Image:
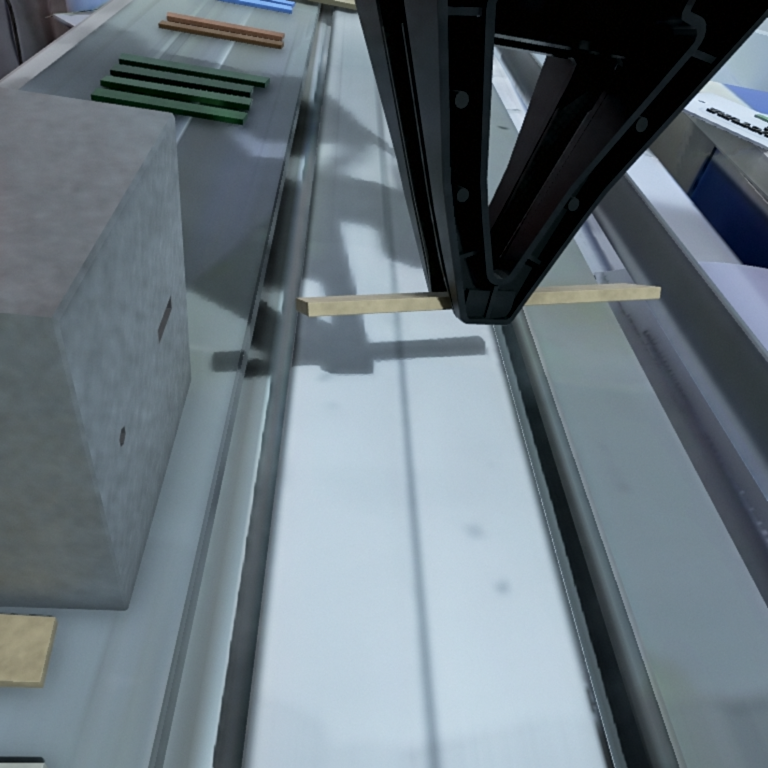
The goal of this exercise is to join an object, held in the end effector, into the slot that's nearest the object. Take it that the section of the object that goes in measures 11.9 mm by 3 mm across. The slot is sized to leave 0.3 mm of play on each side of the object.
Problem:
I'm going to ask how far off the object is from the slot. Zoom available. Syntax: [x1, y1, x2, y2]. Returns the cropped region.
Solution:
[90, 40, 550, 500]
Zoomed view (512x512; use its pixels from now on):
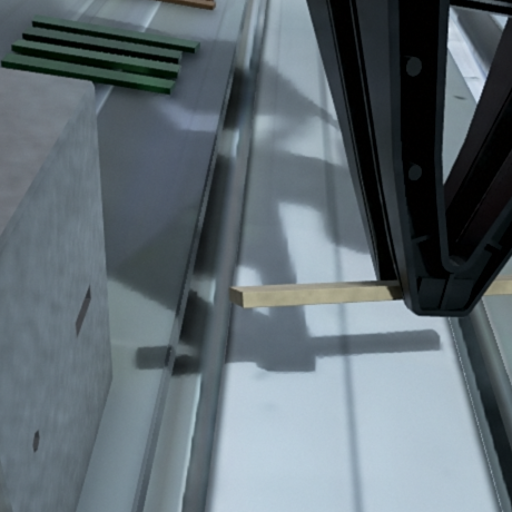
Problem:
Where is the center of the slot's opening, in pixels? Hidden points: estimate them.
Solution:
[83, 310]
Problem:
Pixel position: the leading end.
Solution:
[233, 297]
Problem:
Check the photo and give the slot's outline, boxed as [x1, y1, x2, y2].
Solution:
[75, 284, 90, 337]
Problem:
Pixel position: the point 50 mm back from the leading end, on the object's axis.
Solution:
[459, 286]
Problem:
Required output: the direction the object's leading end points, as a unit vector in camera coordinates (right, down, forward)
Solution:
[-0.95, 0.09, -0.29]
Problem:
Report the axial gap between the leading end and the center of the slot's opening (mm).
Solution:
29.0 mm
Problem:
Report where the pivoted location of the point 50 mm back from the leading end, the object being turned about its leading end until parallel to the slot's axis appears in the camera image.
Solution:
[473, 323]
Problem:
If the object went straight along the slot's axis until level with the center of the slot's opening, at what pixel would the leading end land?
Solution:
[82, 280]
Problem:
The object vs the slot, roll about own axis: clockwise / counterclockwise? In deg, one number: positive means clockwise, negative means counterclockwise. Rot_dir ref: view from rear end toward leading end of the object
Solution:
29.8
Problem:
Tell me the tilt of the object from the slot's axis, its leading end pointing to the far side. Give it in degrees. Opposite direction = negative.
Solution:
-9.6
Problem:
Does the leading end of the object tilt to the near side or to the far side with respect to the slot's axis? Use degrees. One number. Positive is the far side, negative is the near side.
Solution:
-9.6
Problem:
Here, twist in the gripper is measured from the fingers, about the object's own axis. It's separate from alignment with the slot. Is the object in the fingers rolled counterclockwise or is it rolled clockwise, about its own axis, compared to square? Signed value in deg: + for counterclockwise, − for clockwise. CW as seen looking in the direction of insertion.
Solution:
-14.5
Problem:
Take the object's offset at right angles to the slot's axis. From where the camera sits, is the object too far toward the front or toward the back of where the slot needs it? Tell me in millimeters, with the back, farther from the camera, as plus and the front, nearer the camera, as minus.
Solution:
-3.1 mm
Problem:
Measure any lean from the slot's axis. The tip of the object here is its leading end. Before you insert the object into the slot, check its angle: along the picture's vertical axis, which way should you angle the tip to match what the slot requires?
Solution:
Up
